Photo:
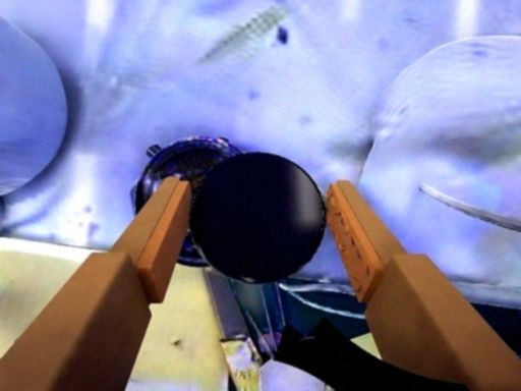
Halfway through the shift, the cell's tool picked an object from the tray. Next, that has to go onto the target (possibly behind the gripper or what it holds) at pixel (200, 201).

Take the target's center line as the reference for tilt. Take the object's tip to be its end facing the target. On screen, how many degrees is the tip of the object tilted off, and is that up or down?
21°, down
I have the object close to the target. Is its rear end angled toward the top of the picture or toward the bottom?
Top
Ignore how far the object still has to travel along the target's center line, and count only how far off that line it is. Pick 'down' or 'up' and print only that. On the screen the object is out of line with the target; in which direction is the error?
down
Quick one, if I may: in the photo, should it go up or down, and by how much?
Up, 3.8 mm
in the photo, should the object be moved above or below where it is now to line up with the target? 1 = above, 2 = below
1
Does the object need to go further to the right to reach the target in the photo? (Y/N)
N
